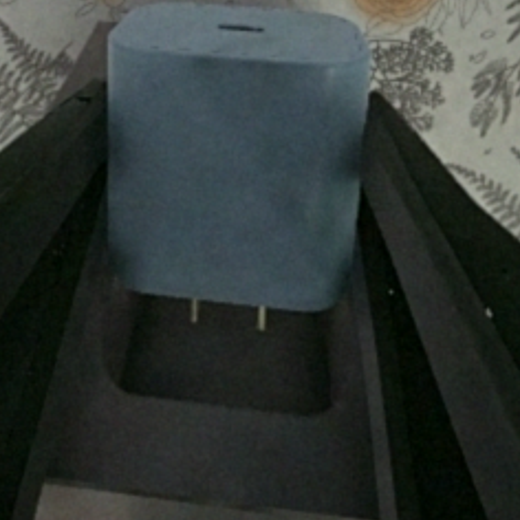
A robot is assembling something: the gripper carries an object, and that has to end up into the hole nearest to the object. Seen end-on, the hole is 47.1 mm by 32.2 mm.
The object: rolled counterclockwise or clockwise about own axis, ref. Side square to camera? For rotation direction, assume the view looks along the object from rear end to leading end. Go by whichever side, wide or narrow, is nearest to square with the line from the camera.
clockwise
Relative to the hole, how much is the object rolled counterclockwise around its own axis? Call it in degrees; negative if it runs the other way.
-1
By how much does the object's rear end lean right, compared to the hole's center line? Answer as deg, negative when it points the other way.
1
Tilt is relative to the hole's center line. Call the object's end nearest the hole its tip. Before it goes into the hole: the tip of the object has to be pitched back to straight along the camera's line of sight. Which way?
Away from the lens
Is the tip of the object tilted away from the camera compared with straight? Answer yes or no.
no
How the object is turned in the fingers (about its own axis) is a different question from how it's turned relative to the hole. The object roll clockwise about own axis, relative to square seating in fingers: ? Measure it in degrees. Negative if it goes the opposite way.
1
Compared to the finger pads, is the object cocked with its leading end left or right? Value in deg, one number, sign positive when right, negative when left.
0
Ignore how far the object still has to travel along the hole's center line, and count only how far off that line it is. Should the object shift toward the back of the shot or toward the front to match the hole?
Toward the back
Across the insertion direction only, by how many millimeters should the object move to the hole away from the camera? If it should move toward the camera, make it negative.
+3 mm
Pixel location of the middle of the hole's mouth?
(228, 301)
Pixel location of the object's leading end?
(227, 315)
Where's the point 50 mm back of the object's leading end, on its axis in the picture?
(239, 68)
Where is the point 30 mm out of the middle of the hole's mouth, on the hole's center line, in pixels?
(231, 203)
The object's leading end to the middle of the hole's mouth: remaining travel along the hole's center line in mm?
1 mm
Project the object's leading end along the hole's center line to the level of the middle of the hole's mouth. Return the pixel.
(227, 317)
